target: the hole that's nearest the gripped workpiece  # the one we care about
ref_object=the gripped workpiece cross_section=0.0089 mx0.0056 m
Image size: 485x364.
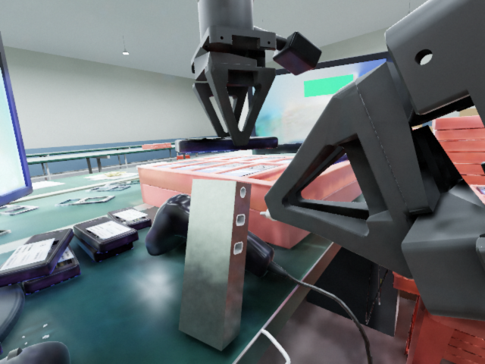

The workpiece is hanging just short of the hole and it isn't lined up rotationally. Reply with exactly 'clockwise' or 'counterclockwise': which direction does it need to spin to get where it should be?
counterclockwise
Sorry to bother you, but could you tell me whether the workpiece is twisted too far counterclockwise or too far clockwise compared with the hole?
Clockwise
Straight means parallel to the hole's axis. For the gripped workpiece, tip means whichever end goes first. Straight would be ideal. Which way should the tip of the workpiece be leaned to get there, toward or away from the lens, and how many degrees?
Toward the lens, 20°
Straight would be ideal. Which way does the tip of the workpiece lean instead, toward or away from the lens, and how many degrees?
Away from the lens, 20°
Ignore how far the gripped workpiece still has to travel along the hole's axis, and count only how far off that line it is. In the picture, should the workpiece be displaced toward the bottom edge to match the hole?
Yes
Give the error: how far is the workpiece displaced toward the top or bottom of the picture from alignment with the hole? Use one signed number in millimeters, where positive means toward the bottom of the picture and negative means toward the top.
-5.2 mm
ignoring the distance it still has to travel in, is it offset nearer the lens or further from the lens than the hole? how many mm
nearer the lens, 3.5 mm
